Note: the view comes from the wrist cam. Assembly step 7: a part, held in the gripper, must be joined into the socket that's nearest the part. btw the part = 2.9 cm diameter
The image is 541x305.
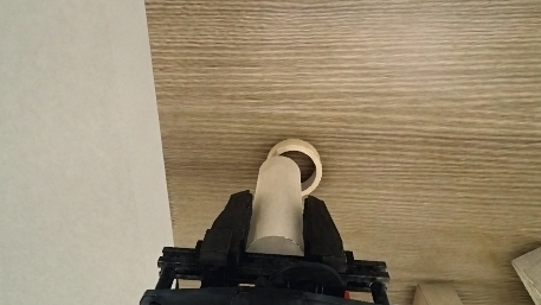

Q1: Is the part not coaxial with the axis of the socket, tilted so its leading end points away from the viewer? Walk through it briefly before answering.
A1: If it were straight, the part would be seen about 24° from end-on
It's seen about 27° from end-on
Its back end leans 27 - 24 = 3° away from the viewer, so its leading end points toward the viewer
So: no

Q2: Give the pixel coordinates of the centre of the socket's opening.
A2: (293, 172)

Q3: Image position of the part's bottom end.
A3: (279, 174)

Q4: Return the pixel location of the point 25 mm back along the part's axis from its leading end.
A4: (278, 192)

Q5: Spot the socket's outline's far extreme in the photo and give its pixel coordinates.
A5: (292, 192)

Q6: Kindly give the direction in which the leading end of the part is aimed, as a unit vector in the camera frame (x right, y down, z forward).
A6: [0.04, -0.38, 0.92]

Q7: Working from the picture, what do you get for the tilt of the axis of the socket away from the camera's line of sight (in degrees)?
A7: 23°

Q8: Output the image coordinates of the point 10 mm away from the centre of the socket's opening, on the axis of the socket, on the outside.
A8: (293, 177)

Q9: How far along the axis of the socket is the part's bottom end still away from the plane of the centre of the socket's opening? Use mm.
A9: 5.4 mm

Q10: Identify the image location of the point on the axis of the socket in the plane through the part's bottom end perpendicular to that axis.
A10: (293, 175)

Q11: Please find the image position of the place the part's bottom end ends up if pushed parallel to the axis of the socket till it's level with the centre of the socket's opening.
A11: (279, 171)
